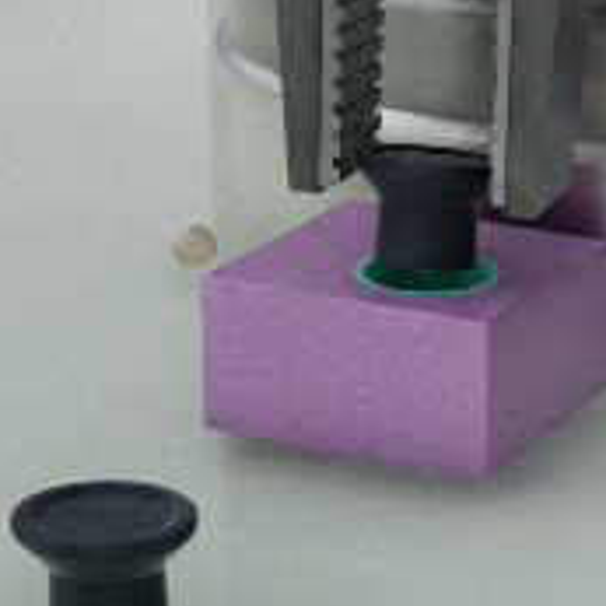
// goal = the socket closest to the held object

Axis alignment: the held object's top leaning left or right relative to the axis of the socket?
right

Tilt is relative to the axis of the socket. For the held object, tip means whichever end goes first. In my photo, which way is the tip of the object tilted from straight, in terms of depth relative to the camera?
Toward the camera

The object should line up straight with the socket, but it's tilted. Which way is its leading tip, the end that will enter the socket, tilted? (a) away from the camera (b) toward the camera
b

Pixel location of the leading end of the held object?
(424, 263)

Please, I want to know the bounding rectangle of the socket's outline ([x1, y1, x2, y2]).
[362, 252, 493, 292]

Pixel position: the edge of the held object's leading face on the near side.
(425, 271)

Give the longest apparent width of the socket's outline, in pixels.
131 px

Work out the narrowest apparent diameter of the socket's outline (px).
40 px

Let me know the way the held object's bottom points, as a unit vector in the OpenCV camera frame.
[-0.10, 0.96, 0.27]

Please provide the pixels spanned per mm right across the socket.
6.4

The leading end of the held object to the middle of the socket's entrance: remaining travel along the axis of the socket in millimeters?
2.0 mm

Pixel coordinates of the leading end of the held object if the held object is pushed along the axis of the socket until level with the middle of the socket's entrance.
(424, 275)
